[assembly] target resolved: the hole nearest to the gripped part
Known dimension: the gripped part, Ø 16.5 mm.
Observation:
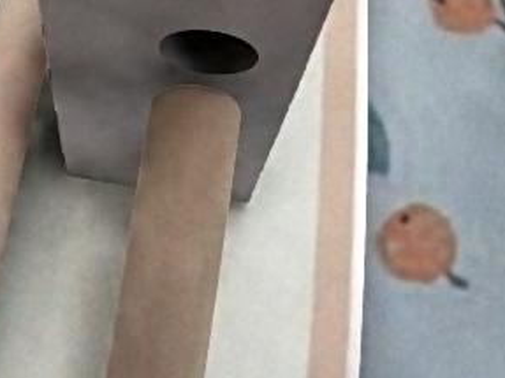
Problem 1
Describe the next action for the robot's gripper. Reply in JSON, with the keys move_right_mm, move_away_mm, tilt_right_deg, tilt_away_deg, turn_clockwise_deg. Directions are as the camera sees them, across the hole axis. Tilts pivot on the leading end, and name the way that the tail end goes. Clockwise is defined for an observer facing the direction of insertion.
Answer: {"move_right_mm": 0.9, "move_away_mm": -10.2, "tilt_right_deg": 0, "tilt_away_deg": -7, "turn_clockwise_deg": 0}
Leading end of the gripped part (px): (198, 88)
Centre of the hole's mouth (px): (208, 53)
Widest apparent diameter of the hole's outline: 100 px
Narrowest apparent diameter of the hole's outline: 43 px
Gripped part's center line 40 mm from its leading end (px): (166, 303)
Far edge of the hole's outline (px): (205, 73)
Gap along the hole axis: 2.6 mm
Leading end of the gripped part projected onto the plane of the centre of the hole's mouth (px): (200, 76)
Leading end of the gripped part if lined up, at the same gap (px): (206, 66)
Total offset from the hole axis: 10.3 mm
